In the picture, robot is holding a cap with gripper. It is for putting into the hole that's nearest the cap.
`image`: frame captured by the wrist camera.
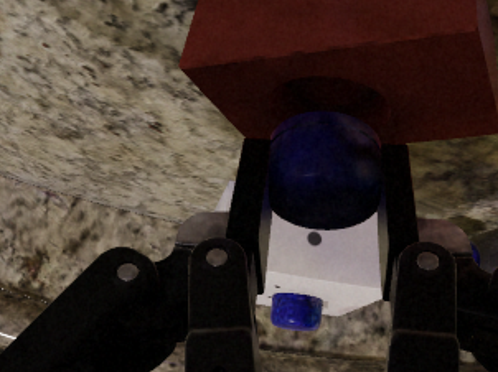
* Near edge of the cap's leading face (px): [328, 111]

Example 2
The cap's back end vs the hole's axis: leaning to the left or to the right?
Right

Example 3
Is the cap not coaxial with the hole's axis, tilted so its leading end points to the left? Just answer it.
Yes
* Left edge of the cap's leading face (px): [269, 143]
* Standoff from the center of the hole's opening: 10 mm
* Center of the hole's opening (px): [329, 109]
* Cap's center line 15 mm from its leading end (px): [323, 193]
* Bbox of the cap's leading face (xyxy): [269, 110, 381, 179]

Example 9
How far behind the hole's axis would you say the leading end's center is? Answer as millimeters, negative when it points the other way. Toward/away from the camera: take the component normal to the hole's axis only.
4

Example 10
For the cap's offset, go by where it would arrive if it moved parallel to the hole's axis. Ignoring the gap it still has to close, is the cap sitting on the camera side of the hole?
No
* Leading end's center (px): [325, 147]
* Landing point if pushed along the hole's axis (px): [328, 116]
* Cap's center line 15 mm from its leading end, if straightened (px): [320, 198]

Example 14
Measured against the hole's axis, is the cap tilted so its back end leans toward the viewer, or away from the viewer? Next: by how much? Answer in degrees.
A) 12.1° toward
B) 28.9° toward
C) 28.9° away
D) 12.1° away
A

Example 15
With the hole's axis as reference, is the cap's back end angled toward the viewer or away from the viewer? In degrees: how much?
Toward, 12.1°
